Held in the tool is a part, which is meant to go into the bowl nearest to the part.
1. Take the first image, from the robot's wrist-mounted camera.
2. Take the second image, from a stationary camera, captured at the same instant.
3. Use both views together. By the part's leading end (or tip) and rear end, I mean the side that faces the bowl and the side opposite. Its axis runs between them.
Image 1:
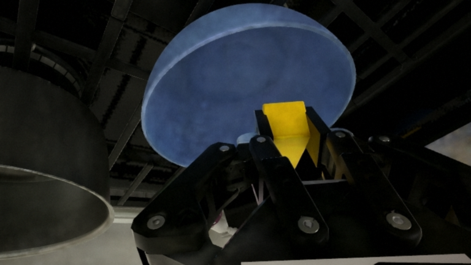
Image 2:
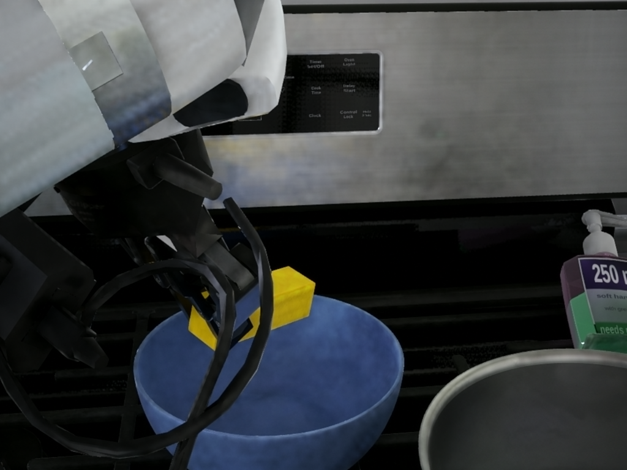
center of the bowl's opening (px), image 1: [251, 119]
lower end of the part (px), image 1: [275, 132]
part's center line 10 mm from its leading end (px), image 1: [277, 144]
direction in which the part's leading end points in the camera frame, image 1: [-0.07, -0.87, 0.48]
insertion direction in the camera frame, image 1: [-0.19, -0.79, 0.58]
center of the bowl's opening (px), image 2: [269, 355]
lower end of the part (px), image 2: [250, 323]
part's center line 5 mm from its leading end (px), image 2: [252, 316]
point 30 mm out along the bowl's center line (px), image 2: [269, 314]
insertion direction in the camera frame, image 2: [-0.01, 0.91, 0.42]
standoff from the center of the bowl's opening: 18.4 mm
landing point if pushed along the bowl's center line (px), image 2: [251, 347]
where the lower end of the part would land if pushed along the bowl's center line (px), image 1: [269, 114]

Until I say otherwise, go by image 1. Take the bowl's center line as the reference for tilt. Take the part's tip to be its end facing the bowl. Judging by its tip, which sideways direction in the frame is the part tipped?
Right

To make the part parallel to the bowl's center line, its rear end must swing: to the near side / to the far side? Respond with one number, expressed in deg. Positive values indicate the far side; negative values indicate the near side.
-5

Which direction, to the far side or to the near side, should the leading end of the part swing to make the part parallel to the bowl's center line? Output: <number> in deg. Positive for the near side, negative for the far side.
-5

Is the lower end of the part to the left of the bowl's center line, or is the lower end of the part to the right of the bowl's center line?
right
